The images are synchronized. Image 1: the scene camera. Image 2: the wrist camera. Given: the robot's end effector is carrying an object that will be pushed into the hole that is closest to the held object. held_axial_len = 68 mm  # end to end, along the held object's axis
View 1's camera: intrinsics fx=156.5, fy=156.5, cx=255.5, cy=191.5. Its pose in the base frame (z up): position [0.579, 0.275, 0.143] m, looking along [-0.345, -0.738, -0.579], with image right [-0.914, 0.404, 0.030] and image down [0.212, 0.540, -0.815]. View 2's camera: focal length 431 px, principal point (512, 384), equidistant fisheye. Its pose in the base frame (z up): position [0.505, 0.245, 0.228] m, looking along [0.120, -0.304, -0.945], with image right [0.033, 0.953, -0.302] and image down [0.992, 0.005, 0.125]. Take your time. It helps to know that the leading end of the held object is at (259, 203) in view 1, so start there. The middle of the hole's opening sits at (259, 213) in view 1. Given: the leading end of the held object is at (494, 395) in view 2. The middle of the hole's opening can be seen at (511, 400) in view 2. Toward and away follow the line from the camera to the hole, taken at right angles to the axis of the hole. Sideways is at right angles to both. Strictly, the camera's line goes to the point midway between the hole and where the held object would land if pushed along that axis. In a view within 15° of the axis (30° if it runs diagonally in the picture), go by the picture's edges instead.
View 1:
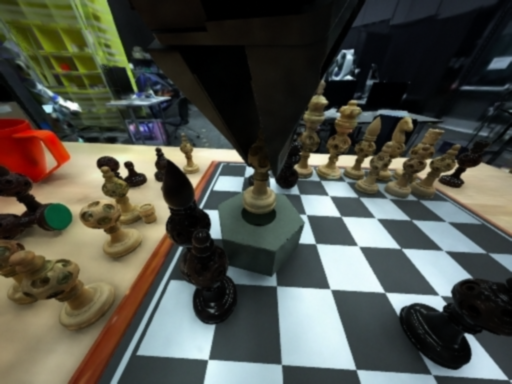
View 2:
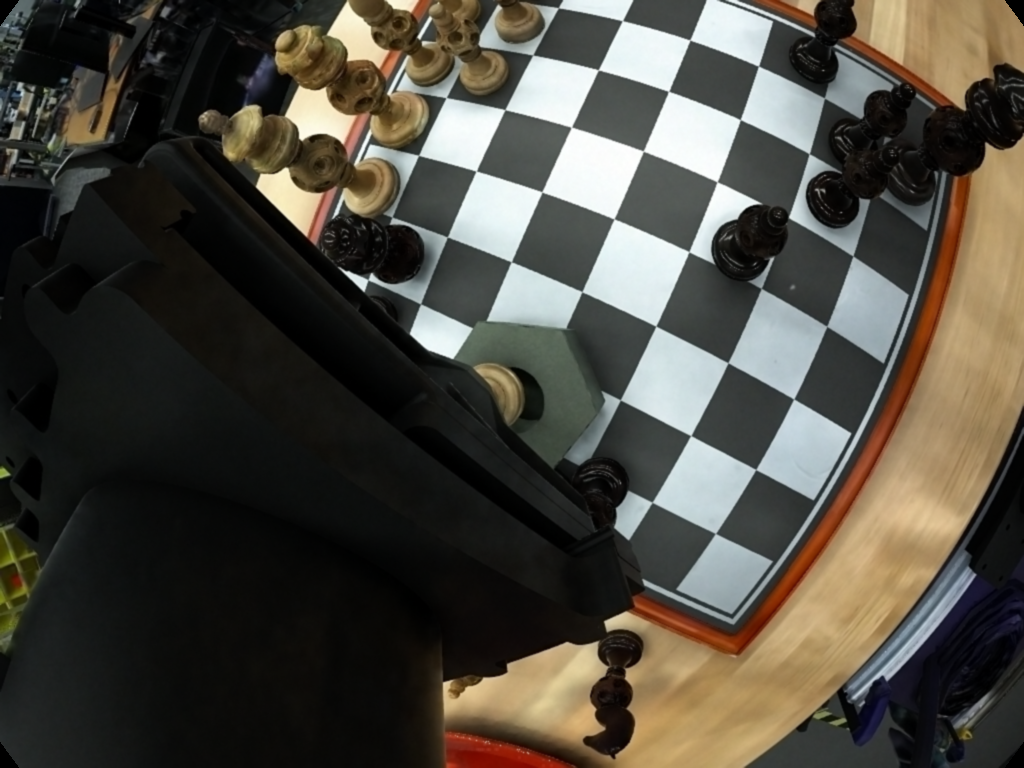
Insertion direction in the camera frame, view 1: [-0.03, 0.81, 0.58]
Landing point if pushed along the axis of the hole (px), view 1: (259, 207)
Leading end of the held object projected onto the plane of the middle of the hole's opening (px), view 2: (497, 393)
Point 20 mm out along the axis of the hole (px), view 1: (260, 193)
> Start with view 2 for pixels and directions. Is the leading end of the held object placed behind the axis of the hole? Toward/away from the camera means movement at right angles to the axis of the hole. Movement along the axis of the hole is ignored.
Yes
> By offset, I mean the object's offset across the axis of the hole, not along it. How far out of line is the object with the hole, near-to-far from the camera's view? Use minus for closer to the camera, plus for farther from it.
+4 mm
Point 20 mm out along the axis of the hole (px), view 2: (496, 408)
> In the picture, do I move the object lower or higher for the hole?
Move it lower in the picture.
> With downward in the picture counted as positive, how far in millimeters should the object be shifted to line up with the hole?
+5 mm
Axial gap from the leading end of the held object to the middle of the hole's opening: 5 mm
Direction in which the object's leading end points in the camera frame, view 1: [-0.04, 0.81, 0.58]
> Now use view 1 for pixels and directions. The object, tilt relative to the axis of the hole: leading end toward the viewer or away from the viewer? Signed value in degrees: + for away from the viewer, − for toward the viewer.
0
